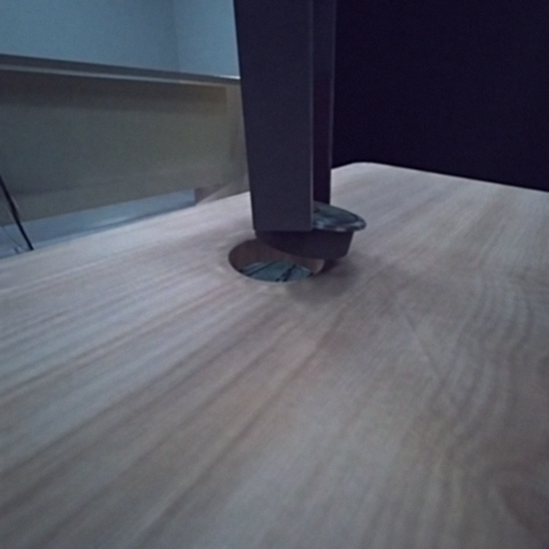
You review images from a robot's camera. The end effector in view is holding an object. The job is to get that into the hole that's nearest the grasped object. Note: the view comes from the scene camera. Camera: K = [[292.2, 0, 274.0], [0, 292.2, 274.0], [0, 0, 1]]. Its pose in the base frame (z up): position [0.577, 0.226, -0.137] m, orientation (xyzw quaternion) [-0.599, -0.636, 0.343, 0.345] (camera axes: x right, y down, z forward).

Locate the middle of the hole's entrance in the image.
(276, 255)
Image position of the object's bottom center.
(301, 240)
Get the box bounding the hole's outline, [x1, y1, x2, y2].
[229, 236, 323, 281]
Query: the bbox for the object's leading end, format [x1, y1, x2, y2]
[254, 225, 347, 260]
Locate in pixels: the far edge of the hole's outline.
(278, 236)
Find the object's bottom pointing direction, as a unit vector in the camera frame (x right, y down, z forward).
[-0.18, 0.89, 0.41]
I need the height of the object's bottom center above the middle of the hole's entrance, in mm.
9 mm
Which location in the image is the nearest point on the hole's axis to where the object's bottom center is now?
(277, 237)
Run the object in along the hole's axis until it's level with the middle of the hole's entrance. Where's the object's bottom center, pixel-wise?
(299, 259)
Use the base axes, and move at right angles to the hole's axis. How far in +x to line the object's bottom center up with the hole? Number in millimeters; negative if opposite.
-2
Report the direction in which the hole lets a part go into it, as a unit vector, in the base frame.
[0.00, 0.00, -1.00]
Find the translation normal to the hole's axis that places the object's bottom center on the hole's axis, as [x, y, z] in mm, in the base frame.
[-2.3, -10.9, 0.0]
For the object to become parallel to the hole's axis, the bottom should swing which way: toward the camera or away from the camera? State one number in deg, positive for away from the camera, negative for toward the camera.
8
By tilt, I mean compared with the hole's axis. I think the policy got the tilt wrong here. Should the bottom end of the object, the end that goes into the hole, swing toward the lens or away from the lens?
away
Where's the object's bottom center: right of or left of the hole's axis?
right
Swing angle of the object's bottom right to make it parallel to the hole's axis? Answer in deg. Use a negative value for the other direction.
8
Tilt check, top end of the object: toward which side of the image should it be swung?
Left
